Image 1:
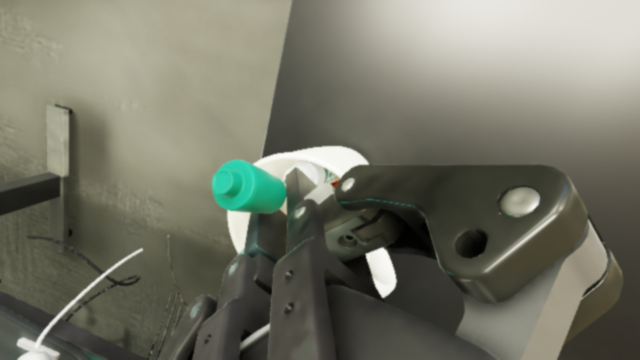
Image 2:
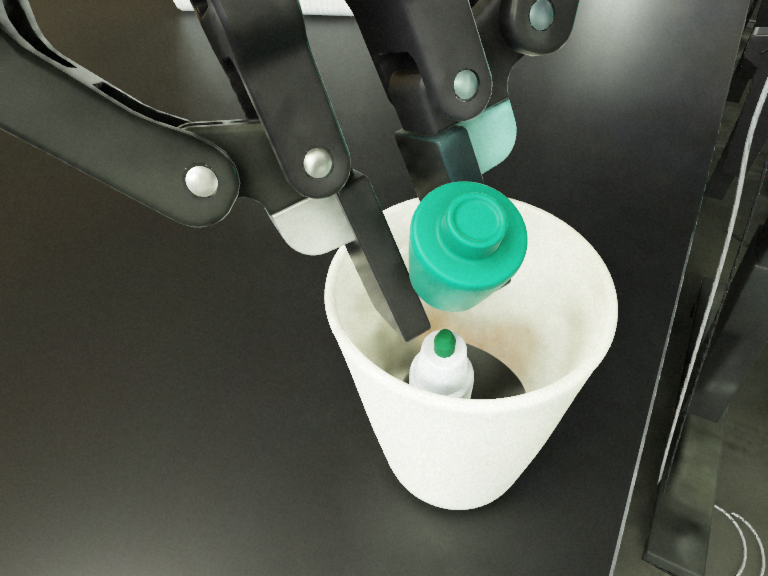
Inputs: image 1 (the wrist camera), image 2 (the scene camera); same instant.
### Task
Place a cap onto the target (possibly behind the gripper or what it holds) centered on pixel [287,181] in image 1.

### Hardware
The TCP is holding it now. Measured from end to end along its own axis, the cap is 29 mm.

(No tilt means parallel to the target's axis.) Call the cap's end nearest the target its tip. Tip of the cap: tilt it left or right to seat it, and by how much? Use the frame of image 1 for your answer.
Left by 13°

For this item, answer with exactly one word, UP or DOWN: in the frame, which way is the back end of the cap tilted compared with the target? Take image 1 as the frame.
UP

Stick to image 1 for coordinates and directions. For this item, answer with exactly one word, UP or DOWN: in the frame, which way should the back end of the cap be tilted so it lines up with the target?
DOWN

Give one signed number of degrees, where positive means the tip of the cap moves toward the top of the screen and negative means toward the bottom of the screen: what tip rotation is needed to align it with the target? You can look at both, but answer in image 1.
25
